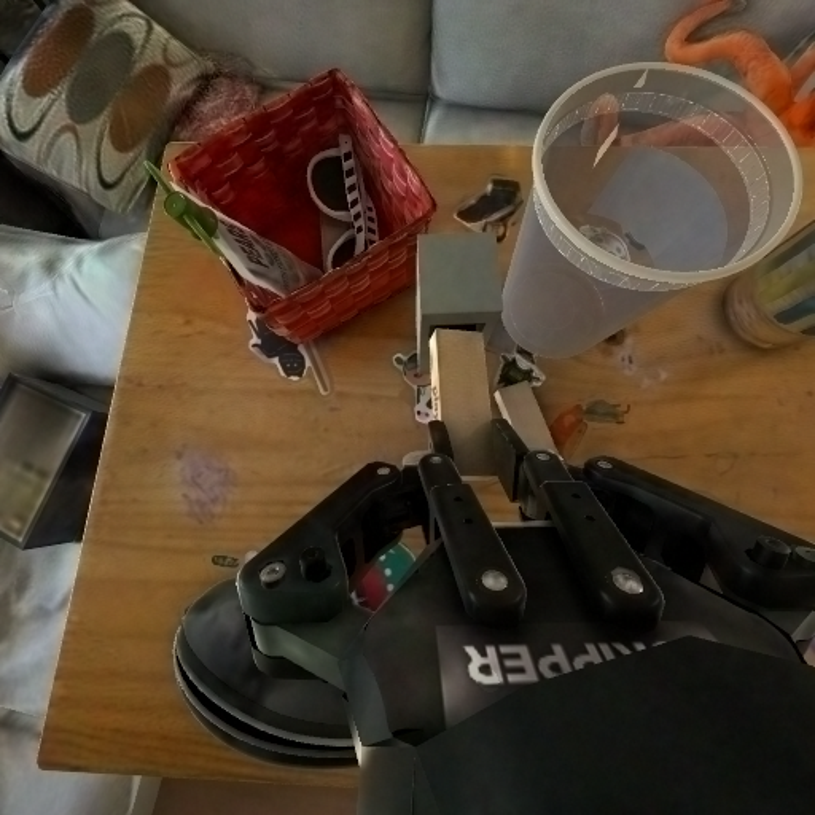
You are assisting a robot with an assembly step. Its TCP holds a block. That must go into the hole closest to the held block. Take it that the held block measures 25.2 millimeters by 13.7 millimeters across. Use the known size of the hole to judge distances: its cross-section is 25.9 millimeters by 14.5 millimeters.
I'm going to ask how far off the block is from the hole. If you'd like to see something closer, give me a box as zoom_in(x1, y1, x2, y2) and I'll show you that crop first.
zoom_in(270, 280, 580, 590)
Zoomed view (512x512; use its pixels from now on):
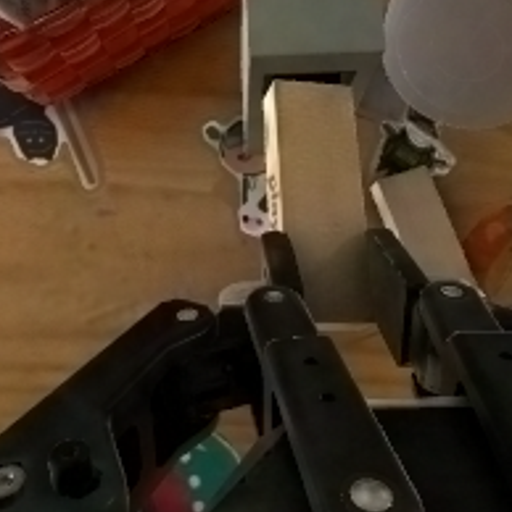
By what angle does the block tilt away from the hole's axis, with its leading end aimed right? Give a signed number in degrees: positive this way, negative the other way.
0
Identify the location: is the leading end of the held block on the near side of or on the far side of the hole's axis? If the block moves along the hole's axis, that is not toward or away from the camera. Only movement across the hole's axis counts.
Near side
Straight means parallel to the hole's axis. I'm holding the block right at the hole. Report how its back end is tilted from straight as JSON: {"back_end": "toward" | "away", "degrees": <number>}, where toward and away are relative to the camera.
{"back_end": "toward", "degrees": 8}
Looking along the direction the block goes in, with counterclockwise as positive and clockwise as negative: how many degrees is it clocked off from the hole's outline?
-12°
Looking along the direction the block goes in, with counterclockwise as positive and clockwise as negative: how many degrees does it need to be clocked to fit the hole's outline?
12°
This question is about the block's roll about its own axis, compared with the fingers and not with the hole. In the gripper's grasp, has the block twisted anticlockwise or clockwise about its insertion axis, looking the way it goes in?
Clockwise
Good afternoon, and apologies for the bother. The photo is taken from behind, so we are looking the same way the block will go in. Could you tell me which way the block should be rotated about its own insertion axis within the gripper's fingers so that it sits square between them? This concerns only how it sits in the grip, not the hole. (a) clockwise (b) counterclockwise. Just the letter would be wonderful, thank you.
b
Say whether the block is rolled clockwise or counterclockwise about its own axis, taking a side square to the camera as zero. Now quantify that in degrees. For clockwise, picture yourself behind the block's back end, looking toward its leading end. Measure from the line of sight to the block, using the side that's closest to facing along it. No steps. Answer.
Clockwise, 20°
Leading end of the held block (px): (306, 93)
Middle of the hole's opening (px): (307, 83)
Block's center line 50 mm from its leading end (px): (317, 243)
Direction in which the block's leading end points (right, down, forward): [-0.02, -0.94, 0.34]
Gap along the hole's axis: 10.2 mm
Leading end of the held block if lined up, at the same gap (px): (309, 110)
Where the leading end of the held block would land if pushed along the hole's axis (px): (304, 63)
